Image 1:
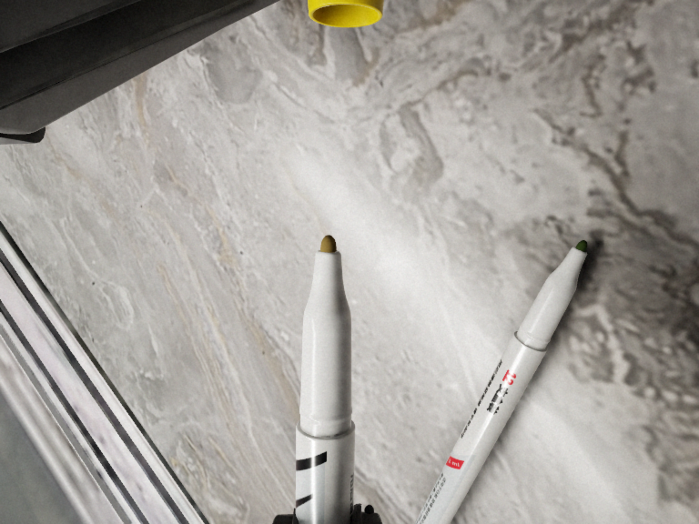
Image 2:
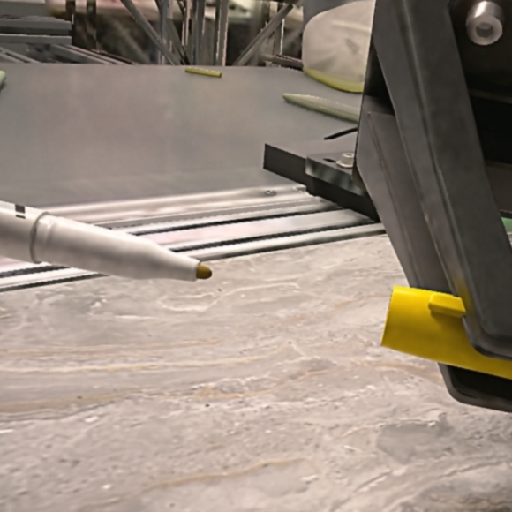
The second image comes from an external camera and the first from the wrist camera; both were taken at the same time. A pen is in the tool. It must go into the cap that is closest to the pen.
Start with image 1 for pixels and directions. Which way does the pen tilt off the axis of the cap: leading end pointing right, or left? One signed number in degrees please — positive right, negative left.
+1
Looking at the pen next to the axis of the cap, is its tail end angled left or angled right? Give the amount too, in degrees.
left, 1°
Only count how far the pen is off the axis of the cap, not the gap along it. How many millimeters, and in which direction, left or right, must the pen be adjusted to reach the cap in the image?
2.4 mm, right
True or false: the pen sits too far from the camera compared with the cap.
True
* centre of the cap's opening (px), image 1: [345, 16]
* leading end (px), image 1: [328, 234]
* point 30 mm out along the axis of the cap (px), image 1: [344, 220]
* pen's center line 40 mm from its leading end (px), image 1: [325, 466]
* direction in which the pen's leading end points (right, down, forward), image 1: [0.02, -0.99, -0.15]
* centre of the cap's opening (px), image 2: [387, 315]
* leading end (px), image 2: [212, 274]
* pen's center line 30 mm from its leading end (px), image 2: [55, 240]
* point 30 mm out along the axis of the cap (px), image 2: [220, 279]
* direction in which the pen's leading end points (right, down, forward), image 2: [0.97, 0.21, -0.08]
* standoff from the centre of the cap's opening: 32.4 mm
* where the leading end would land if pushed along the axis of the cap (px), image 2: [387, 312]
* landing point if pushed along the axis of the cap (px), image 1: [329, 21]
